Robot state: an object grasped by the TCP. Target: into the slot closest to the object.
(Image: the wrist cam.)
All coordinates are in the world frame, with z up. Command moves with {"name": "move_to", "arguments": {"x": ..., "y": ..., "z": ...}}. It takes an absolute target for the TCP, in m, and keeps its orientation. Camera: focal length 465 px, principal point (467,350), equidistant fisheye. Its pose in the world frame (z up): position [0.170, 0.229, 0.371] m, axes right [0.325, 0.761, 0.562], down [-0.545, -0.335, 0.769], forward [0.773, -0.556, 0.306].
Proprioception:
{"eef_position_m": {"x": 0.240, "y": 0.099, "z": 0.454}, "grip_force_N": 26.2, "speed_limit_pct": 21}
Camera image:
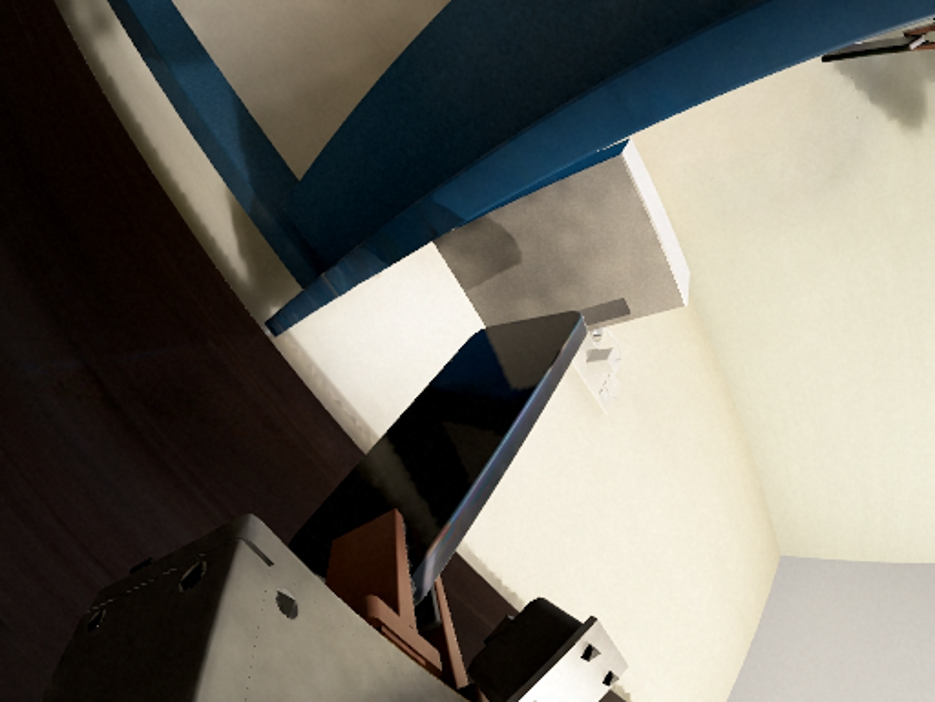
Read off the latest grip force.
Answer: 26.2 N

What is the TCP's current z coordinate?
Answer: 0.454 m
